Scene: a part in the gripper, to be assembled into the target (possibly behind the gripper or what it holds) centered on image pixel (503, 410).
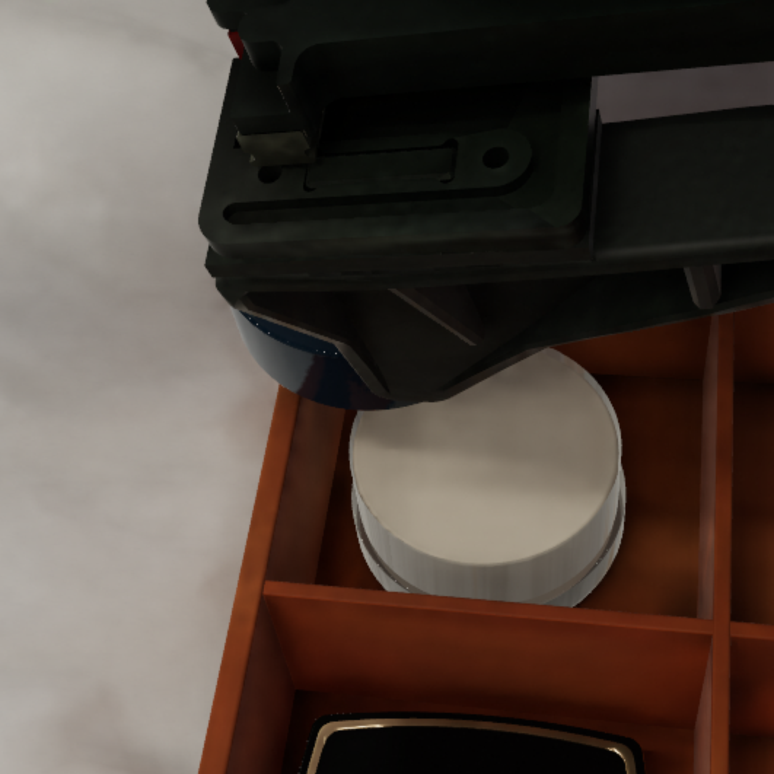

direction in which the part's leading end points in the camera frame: [0.16, 0.49, 0.85]
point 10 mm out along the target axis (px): (501, 381)
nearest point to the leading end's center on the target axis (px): (501, 372)
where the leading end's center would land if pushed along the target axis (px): (384, 320)
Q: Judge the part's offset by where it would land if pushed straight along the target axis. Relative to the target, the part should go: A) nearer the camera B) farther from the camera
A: A
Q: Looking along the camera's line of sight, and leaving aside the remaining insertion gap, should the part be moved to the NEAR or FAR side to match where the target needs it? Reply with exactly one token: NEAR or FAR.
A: NEAR
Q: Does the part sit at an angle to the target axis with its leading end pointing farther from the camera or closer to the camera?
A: farther
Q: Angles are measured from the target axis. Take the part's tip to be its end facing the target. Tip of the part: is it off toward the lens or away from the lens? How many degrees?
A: Away from the lens, 4°
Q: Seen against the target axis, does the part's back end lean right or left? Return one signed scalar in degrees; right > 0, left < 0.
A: -2
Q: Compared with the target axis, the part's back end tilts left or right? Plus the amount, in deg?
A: 2° left
